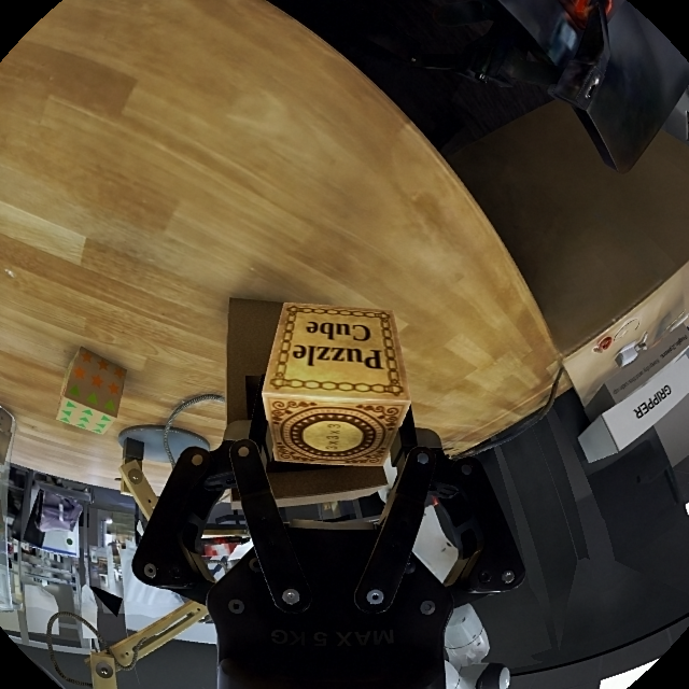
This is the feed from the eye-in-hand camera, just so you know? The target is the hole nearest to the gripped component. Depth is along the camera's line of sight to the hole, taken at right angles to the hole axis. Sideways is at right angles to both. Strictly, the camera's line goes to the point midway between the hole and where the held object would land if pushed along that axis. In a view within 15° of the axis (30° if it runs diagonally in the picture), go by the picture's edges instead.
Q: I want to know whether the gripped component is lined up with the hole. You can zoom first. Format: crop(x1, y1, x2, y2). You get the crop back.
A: crop(160, 260, 420, 520)
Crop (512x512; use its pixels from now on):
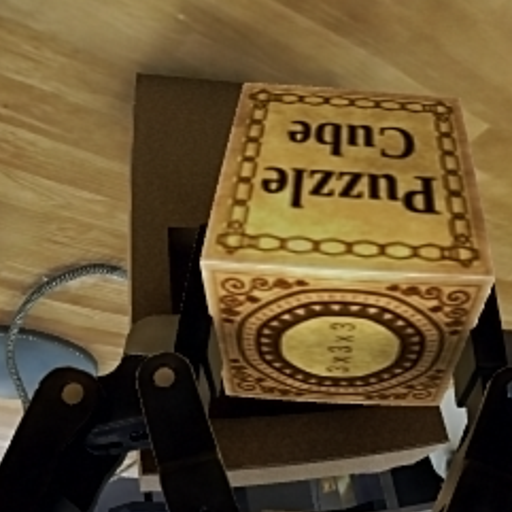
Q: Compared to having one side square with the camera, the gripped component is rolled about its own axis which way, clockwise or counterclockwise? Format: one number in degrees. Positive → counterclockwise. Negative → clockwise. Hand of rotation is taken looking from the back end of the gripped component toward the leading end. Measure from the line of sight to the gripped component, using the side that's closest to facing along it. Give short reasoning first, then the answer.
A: Across its leading end, its midline runs from [238, 304] to [432, 315]
Square to the camera, that would run from [239, 300] to [432, 320]
So it's rolled about 3° counterclockwise
Answer: +3
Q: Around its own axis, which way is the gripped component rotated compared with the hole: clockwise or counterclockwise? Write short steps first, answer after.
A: Across its leading end, its midline runs from [238, 304] to [432, 315]
Matched to the hole, that would run from [238, 324] to [428, 296]
So it's rolled about 14° clockwise
Answer: clockwise
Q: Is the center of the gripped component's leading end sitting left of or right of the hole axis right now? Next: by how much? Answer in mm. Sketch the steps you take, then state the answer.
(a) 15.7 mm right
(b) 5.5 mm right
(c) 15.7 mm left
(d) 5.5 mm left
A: Leading end at [336, 311], hole at [271, 315]
Gap along the axis ≈ 11.2 mm
Pushed straight in, it lands at [324, 327]
Its miss has a component of 51.5 px right
Scale that way ≈ 3.28 px/mm
Offset = 51.5 / 3.28 = 15.7 mm
Answer: a
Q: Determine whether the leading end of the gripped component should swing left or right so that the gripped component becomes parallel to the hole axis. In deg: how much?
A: left, 16 degrees
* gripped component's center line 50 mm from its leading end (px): [348, 190]
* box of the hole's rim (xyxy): [167, 226, 385, 420]
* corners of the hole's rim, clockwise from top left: [167, 226], [343, 231], [385, 405], [181, 420]
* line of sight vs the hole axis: 29 degrees
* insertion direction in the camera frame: [-0.34, 0.63, 0.69]
